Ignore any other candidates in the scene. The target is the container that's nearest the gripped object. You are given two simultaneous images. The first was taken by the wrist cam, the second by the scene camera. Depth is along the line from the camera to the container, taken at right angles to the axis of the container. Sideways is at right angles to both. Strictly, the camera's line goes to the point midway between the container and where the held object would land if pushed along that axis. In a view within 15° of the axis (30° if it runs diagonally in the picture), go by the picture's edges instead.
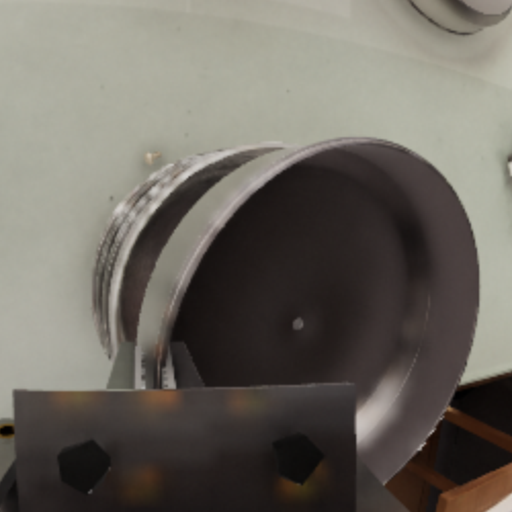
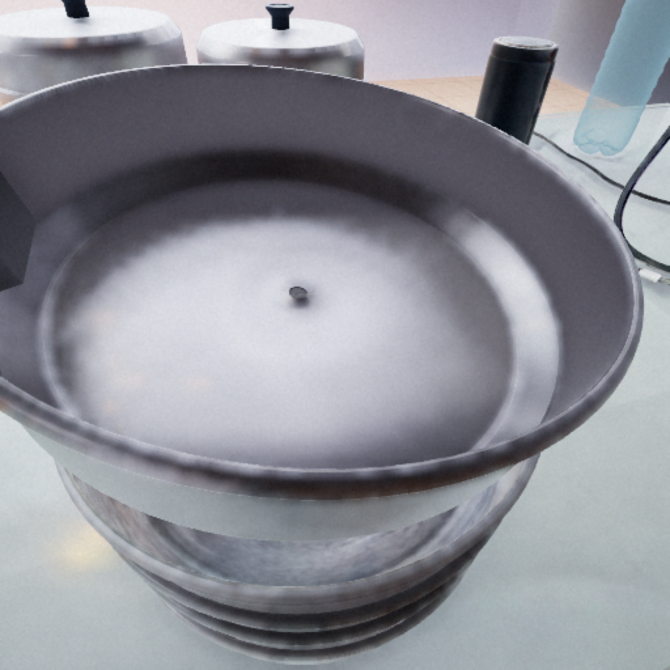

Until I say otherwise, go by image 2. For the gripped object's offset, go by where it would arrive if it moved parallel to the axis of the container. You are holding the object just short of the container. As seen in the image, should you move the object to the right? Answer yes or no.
Yes

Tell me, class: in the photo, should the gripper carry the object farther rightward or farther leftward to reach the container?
It should carry it farther rightward.

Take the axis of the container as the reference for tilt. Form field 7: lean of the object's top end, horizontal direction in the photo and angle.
Right, 6°

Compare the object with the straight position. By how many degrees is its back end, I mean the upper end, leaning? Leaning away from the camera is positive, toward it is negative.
-3°
